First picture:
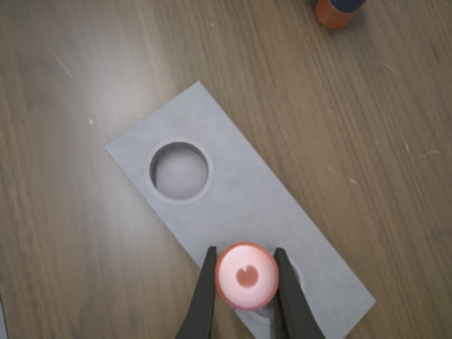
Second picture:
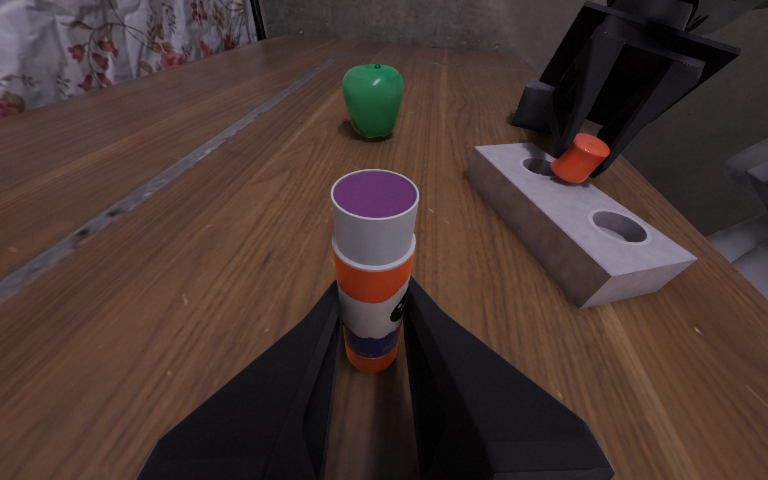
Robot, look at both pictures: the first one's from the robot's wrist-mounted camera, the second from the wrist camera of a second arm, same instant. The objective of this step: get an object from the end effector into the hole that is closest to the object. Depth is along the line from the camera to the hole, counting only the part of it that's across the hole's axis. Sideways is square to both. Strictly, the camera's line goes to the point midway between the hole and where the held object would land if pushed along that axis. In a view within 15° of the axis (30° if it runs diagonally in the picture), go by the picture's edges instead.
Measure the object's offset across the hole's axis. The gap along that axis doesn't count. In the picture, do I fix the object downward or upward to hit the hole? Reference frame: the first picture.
Fix it downward in the picture.
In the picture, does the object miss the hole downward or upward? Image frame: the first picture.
It misses upward in the picture.
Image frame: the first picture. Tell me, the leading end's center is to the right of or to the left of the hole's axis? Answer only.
Left
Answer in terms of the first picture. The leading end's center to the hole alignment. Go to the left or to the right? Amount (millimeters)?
Right, 17.0 mm
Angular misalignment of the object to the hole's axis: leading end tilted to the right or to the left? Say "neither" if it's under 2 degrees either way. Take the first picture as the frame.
Right
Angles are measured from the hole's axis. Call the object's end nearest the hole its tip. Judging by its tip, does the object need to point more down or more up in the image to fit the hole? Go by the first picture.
up
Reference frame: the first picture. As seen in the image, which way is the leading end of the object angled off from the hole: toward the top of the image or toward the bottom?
bottom
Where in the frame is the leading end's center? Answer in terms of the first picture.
(243, 270)
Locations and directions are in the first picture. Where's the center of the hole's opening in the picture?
(273, 287)
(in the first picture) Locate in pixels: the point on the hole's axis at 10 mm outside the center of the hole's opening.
(280, 292)
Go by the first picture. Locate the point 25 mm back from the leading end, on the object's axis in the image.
(246, 275)
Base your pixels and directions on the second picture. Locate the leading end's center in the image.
(567, 171)
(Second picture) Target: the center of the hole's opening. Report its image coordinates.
(541, 166)
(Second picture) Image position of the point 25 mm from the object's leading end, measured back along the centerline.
(591, 143)
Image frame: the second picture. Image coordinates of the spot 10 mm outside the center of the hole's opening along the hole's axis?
(547, 155)
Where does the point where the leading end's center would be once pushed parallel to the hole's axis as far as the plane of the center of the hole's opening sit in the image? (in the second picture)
(563, 177)
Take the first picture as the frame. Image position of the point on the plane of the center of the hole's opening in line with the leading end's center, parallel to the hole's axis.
(240, 268)
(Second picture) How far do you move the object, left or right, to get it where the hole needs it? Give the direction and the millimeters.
18.5 mm left
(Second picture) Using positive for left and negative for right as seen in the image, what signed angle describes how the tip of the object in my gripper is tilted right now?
11.0°
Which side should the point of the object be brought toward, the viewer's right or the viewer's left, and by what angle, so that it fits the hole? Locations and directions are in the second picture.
The viewer's right, 11.0°
